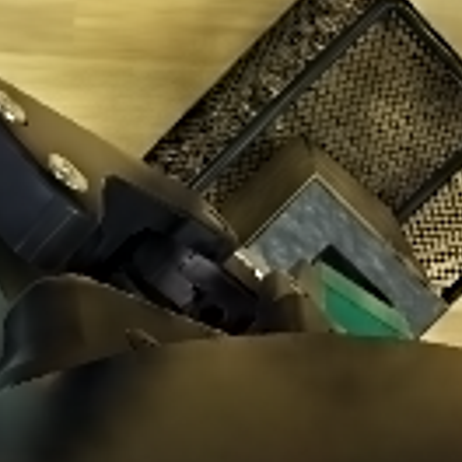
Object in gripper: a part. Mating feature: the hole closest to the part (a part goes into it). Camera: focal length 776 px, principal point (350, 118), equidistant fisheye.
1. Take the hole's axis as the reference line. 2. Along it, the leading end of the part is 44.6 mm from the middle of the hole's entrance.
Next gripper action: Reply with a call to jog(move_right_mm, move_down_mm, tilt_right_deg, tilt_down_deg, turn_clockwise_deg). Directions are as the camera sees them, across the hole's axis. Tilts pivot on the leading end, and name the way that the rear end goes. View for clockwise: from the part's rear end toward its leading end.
jog(-0.2, 3.9, 0, 0, 10)

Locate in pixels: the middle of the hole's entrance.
(331, 306)

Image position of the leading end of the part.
(332, 330)

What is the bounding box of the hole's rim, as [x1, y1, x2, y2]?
[266, 242, 395, 367]

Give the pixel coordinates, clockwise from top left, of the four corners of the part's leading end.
(318, 258), (406, 316), (346, 398), (258, 342)

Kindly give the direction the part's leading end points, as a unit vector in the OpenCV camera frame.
[-0.02, 0.02, 1.00]

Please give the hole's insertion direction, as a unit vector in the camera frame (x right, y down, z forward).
[-0.03, 0.02, 1.00]

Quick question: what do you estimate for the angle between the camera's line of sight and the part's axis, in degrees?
14°

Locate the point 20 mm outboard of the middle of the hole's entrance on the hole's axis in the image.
(331, 322)

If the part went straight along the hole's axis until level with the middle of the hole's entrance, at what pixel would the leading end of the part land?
(331, 293)
